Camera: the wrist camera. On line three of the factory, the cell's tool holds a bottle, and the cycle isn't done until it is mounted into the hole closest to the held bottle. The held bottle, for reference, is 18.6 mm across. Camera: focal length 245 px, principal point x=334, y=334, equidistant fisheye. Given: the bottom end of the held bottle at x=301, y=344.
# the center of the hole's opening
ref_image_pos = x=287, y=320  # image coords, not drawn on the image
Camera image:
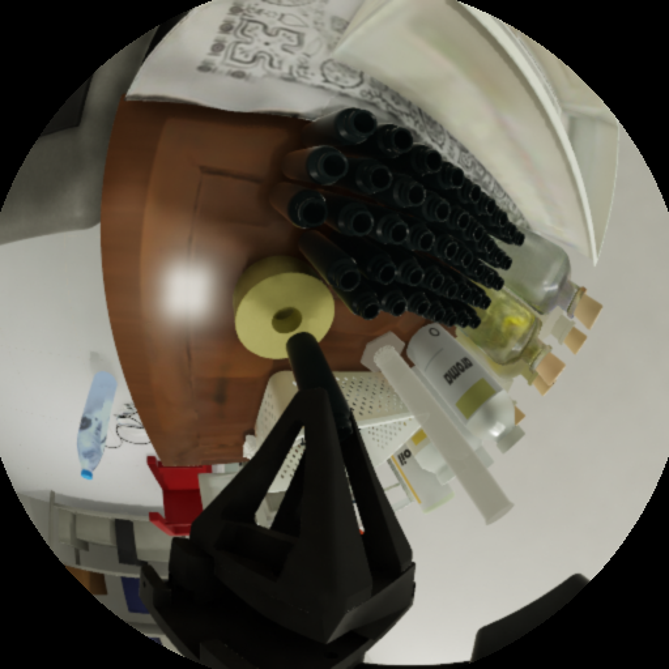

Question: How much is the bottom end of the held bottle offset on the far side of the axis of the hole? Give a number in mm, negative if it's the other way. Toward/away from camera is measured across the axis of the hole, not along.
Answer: 0
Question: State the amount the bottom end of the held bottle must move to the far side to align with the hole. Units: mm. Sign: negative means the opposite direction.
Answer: 0
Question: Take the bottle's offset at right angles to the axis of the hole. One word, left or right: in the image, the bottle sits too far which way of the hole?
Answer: right
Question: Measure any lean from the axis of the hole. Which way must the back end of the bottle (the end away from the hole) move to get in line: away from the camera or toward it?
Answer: Away from the camera
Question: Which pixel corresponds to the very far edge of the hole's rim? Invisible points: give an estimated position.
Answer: x=292, y=331
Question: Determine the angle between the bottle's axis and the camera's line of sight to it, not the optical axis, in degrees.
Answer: 38
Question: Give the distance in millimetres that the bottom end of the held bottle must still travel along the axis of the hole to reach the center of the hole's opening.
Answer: 27 mm
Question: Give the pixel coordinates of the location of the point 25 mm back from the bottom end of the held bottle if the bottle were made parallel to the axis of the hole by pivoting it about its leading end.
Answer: x=315, y=375
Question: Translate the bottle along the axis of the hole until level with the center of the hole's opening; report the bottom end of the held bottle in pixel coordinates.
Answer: x=289, y=319
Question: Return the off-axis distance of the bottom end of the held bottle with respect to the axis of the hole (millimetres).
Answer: 2
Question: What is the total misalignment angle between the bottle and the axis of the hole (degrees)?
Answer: 6
